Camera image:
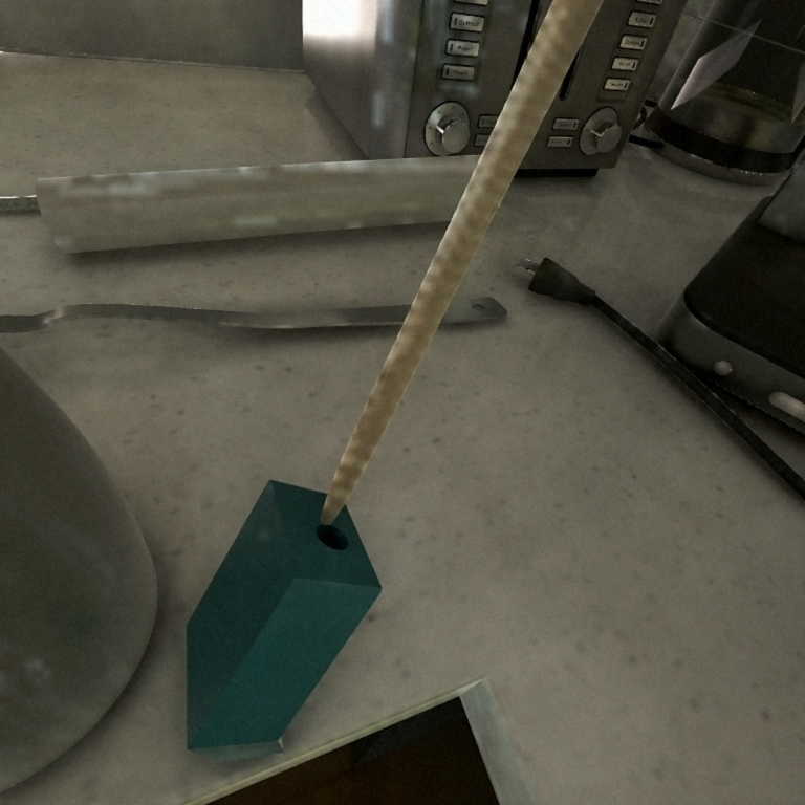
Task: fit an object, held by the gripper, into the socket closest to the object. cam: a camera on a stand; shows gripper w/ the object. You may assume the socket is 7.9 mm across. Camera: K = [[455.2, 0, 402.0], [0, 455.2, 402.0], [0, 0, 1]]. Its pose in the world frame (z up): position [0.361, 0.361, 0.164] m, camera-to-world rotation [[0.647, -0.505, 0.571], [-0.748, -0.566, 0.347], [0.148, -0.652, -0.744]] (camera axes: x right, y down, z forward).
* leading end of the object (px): (324, 522)
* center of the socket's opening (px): (332, 536)
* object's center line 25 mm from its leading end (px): (370, 429)
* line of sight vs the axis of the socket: 58°
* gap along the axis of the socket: 2.1 mm
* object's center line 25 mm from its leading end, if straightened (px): (383, 428)
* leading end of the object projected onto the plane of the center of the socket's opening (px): (320, 529)
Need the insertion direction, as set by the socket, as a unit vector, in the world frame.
[-0.62, 0.00, -0.79]
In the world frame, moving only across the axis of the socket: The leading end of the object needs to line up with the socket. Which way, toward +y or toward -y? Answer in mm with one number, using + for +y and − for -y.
-2.8
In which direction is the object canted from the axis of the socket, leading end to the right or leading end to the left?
right
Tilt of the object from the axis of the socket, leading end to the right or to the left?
right
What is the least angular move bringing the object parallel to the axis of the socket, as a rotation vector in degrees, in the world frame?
[1, 10, -1]
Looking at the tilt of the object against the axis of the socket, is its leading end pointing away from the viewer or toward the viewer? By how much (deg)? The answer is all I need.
9° away
